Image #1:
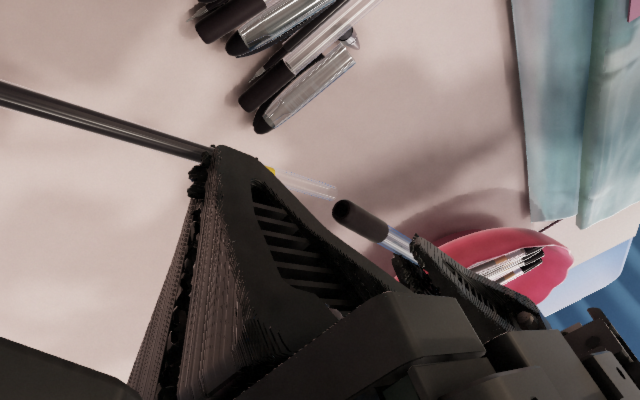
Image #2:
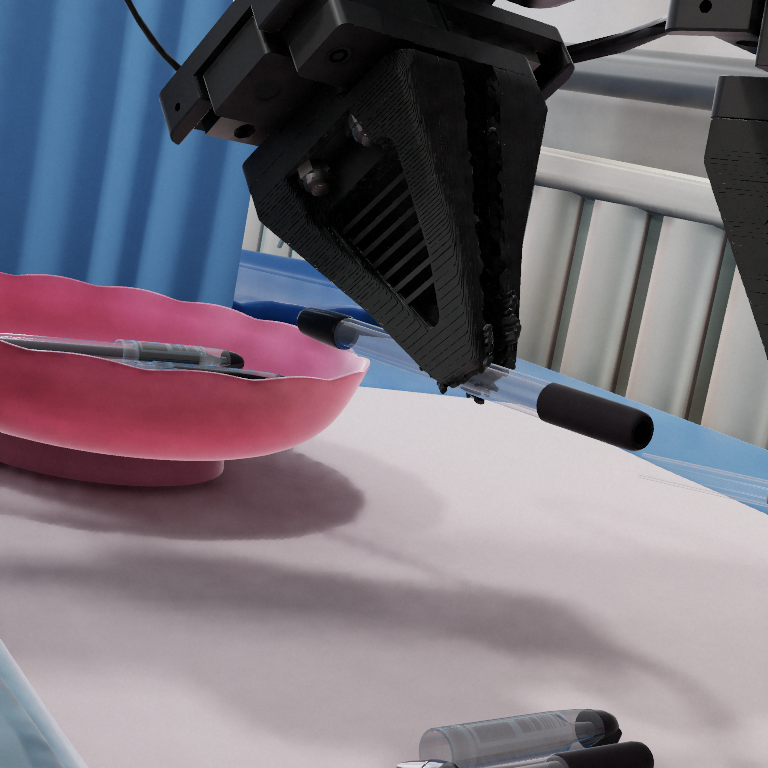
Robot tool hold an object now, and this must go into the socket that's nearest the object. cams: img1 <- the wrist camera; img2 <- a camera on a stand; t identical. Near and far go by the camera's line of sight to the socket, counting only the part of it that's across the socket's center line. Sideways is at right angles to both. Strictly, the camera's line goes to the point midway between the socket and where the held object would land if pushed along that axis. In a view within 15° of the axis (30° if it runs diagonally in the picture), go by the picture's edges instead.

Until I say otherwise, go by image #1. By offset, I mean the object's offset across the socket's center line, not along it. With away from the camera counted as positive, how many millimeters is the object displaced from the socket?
5.8 mm
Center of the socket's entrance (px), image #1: (341, 210)
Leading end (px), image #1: (332, 193)
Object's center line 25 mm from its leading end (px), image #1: (283, 178)
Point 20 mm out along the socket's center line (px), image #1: (306, 189)
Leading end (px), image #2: (641, 465)
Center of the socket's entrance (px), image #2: (641, 432)
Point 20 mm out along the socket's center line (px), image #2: (714, 461)
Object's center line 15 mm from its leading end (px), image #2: (702, 479)
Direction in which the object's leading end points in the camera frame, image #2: [-0.76, -0.16, 0.63]
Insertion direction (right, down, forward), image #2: [-0.64, -0.28, 0.71]
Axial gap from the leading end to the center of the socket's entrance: 2.5 mm
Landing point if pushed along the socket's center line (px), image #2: (633, 461)
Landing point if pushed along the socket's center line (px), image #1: (336, 195)
